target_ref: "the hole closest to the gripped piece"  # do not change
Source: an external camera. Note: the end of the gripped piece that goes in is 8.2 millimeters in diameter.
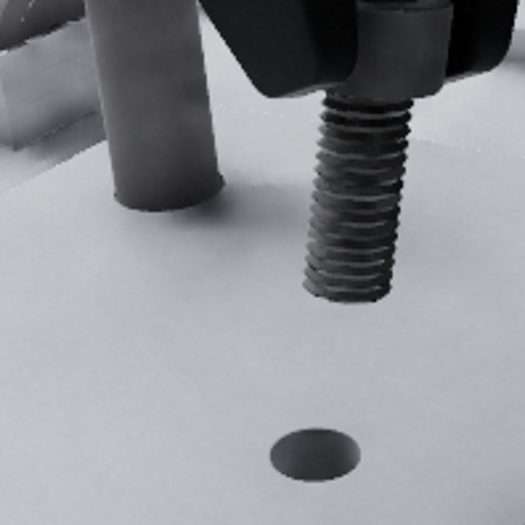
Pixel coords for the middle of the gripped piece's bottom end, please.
(346, 289)
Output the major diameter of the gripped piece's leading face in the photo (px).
89 px
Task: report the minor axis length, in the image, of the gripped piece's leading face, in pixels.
31 px
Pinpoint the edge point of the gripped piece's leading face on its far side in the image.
(342, 273)
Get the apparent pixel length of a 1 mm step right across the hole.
10.0
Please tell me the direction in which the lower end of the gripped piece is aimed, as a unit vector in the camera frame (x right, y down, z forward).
[-0.03, 0.96, 0.29]
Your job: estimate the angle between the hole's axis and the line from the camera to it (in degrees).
54°
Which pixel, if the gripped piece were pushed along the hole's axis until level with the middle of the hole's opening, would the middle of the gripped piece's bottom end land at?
(362, 456)
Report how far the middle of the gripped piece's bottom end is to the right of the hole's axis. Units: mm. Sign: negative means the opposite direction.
4.6
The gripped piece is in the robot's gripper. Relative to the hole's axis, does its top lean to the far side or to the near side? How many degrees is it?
Far side, 7°
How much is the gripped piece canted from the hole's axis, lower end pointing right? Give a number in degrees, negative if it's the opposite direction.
-11
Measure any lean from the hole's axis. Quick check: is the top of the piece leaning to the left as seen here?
No.
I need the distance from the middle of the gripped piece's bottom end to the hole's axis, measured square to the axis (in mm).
4.7 mm
